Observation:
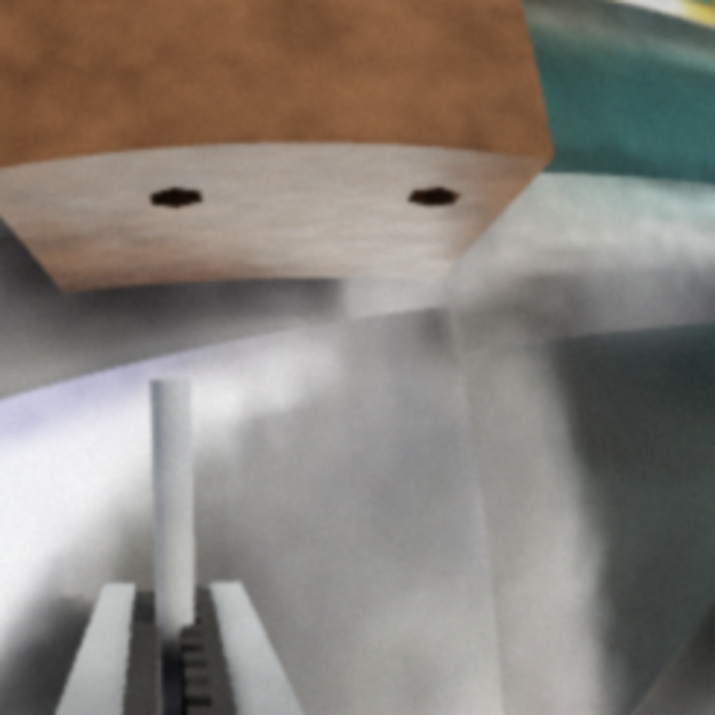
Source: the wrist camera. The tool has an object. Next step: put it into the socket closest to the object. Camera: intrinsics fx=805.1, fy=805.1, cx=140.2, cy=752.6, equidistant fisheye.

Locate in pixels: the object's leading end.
(170, 379)
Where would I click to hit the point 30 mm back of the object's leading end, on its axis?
(176, 670)
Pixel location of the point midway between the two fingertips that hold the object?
(173, 634)
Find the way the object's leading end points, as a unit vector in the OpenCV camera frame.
[-0.03, -0.89, -0.45]
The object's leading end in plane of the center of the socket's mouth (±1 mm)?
no
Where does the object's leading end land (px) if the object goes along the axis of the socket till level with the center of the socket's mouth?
(159, 205)
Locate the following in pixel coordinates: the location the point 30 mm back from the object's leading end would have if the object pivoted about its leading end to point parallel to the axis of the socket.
(186, 685)
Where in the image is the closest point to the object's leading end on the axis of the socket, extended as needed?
(187, 375)
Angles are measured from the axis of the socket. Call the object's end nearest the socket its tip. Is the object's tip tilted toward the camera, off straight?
Yes.
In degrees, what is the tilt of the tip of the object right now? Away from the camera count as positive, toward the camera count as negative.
-10°
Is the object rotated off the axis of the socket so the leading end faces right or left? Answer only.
right
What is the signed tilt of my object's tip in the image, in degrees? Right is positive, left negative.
2°
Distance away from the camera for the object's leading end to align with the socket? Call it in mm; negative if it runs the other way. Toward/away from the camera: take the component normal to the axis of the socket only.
-1.9
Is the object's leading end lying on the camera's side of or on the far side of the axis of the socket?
far side
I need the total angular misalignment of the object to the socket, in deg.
10 deg
